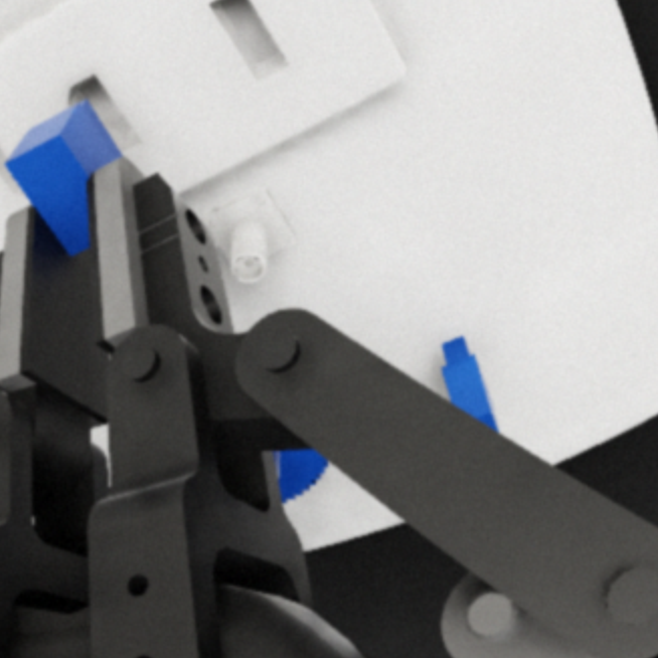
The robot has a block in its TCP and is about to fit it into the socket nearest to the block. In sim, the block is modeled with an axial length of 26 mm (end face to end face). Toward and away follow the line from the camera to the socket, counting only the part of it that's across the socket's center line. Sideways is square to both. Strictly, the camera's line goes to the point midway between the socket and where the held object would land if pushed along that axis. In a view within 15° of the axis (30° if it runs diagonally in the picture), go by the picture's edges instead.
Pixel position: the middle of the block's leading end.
(92, 140)

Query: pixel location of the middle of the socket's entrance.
(100, 119)

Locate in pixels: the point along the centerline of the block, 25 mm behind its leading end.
(65, 195)

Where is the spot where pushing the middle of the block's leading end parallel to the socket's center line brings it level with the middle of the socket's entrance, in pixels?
(100, 122)

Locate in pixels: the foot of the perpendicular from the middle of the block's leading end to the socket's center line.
(91, 137)

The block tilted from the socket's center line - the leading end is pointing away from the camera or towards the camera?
away

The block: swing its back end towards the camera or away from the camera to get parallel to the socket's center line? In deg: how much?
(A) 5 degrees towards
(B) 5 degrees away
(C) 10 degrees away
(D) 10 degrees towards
B

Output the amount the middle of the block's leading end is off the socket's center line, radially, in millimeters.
0.7 mm
